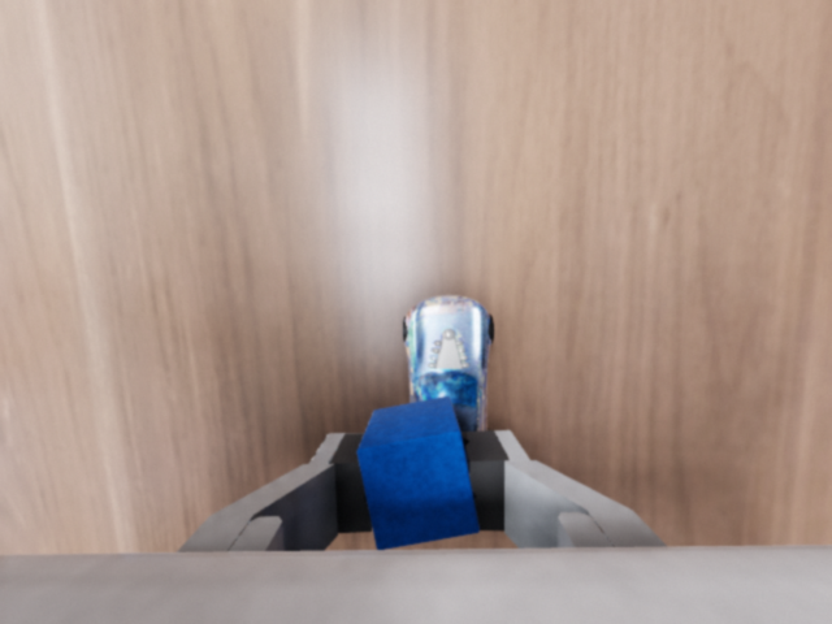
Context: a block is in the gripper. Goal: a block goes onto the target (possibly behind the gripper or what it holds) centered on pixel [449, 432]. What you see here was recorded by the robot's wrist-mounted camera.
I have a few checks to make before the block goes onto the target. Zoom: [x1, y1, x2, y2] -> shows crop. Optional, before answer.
[330, 350, 510, 530]
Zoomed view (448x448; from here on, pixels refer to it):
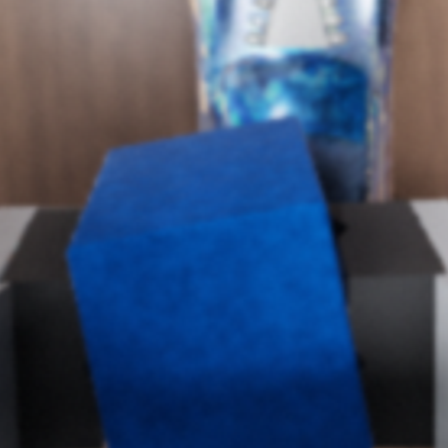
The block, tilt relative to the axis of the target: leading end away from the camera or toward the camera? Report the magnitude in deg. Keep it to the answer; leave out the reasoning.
4° away
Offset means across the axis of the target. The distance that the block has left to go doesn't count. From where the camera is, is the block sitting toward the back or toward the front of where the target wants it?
front
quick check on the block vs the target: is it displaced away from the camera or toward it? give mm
toward the camera, 2 mm
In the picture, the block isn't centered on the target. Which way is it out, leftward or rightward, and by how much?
Leftward, 10 mm
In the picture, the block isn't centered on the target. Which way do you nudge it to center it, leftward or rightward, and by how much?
Rightward, 10 mm
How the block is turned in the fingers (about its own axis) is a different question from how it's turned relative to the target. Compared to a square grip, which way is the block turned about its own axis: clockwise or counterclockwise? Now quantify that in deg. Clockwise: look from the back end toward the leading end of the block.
10° counterclockwise
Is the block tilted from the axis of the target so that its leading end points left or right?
Left
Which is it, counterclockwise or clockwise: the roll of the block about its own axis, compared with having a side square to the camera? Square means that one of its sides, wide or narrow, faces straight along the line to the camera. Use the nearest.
Counterclockwise
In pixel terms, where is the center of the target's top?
[298, 204]
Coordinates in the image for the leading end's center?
[220, 223]
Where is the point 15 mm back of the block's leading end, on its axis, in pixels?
[220, 292]
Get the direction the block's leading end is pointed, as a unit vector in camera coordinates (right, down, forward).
[0.01, -0.04, 1.00]
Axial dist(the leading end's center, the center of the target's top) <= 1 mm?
No
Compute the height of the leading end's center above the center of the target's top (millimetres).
8
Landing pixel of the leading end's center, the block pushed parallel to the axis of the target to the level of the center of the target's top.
[224, 191]
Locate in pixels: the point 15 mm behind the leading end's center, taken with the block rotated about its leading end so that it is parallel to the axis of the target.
[212, 301]
